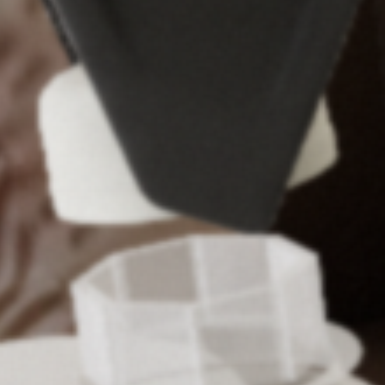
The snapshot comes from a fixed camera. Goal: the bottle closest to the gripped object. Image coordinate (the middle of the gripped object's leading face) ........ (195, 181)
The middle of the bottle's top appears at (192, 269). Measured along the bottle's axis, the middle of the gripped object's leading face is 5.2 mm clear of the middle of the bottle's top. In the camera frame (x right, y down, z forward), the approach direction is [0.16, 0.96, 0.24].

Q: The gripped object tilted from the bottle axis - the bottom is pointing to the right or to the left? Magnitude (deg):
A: 4° right
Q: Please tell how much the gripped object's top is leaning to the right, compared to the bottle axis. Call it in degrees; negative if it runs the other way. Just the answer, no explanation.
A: -4
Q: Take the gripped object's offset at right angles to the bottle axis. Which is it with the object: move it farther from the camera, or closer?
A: Move it closer to the camera, 13.2 mm.
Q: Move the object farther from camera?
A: No
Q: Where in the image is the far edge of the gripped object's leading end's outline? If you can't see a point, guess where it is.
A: (191, 152)
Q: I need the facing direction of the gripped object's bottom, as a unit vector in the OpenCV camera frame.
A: [0.22, 0.96, 0.19]
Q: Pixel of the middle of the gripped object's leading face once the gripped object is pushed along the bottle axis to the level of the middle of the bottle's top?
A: (201, 230)
